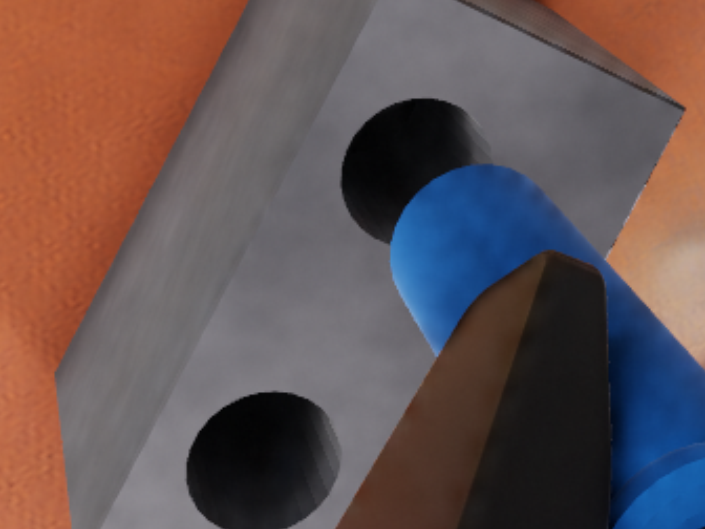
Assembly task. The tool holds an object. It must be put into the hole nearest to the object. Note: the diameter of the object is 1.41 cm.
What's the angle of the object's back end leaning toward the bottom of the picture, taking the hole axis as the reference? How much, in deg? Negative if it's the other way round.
1

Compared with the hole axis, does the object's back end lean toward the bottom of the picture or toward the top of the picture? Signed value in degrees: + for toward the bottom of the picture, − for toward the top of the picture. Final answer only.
1

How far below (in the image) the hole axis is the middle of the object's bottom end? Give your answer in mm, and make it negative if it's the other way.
-3

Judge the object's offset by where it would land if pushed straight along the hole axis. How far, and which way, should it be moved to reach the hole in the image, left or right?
2 mm right
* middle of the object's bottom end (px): [472, 243]
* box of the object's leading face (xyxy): [387, 161, 555, 323]
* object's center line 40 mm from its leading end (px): [652, 488]
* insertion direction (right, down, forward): [-0.32, -0.21, 0.92]
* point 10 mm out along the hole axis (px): [444, 208]
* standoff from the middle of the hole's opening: 26 mm
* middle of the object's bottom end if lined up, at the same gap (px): [494, 273]
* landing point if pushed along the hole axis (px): [399, 146]
